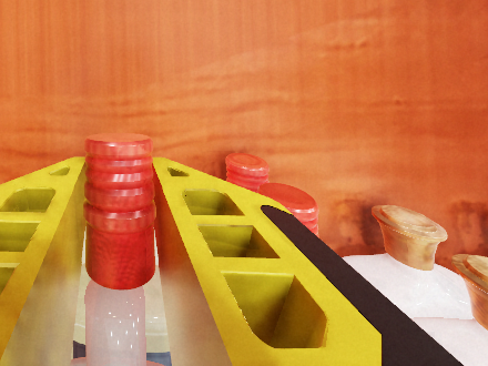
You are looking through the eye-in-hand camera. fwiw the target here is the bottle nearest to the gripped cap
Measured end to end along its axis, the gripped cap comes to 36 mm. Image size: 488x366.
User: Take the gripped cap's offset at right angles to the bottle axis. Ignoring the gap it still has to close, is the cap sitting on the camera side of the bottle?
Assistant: Yes
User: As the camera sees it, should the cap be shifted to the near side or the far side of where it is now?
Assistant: the far side
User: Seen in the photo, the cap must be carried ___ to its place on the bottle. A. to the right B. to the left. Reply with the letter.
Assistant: B
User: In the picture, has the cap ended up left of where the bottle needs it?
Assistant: No
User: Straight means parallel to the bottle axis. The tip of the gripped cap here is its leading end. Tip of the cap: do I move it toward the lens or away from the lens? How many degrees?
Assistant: Away from the lens, 12°
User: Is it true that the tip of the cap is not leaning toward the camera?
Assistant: No
